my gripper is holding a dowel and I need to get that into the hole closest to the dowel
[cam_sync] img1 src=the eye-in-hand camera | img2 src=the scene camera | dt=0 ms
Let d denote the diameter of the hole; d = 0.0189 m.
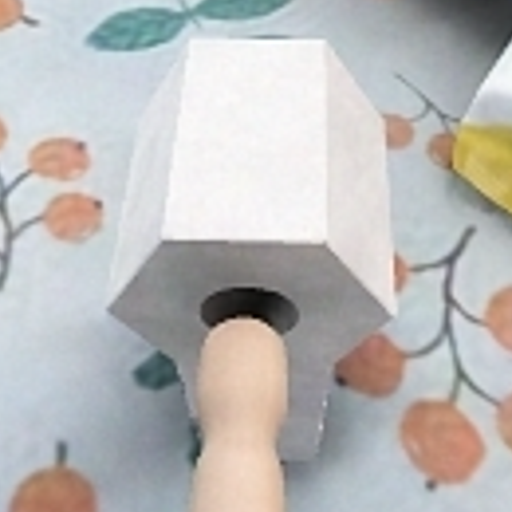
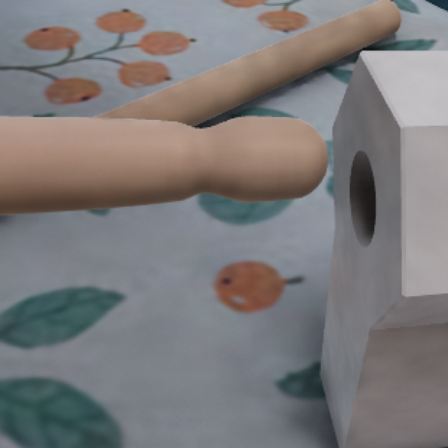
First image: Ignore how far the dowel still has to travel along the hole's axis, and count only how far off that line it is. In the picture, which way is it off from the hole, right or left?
left
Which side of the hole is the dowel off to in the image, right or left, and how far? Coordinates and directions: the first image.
Left, 0.7 mm
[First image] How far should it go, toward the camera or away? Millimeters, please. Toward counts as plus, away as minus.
-9.8 mm
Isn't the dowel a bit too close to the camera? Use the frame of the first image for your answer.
Yes
